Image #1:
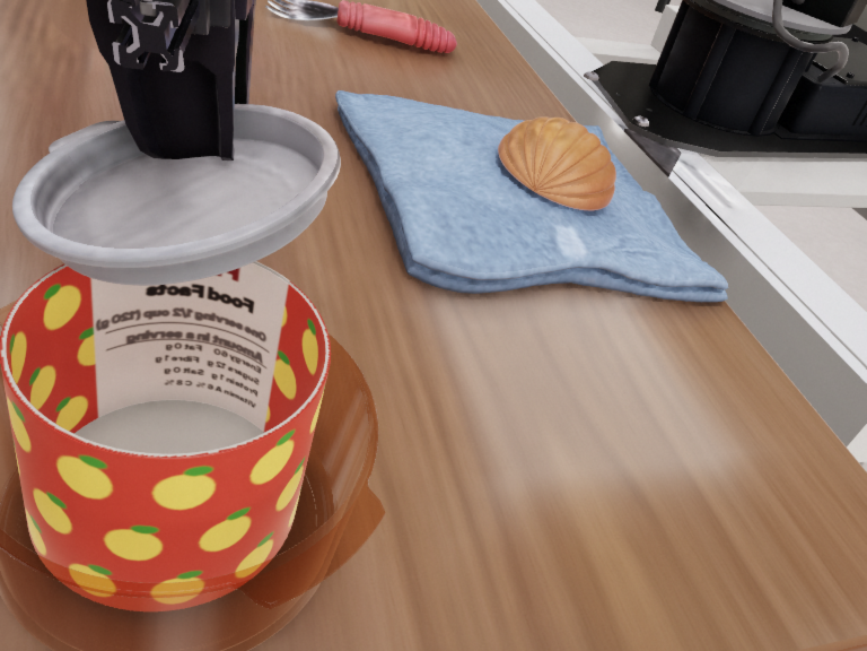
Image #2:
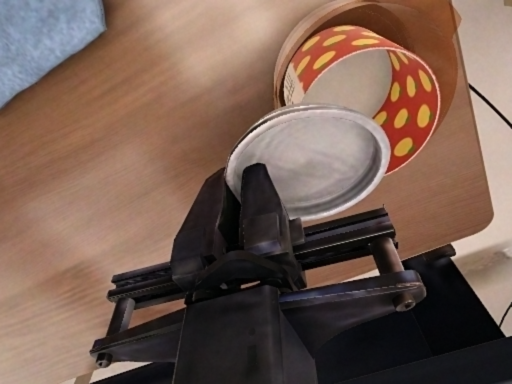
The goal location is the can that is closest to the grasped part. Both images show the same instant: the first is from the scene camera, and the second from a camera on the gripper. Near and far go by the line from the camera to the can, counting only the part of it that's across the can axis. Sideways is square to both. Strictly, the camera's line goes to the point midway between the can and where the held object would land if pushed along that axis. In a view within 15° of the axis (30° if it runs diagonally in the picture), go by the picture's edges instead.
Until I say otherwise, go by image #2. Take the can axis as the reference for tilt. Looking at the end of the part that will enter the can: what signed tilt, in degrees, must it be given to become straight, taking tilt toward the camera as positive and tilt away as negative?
-16°
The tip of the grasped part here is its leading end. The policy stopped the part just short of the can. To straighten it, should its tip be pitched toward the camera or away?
Its tip should be pitched away from the camera.
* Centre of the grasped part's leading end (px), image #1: x=193, y=205
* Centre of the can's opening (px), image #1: x=177, y=334
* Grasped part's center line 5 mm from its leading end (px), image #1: x=187, y=185
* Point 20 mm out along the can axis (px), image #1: x=181, y=254
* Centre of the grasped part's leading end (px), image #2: x=303, y=159
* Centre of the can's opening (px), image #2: x=366, y=123
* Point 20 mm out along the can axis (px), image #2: x=381, y=143
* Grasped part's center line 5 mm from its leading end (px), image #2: x=305, y=168
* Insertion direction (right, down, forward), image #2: [-0.02, -0.57, 0.82]
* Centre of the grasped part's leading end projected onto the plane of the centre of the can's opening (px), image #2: x=299, y=147
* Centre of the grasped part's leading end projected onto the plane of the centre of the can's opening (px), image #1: x=191, y=245
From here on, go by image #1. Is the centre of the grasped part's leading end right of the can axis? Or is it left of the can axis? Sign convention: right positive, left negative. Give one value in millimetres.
1.9
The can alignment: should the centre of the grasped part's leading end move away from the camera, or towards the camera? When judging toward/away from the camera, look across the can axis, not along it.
Towards
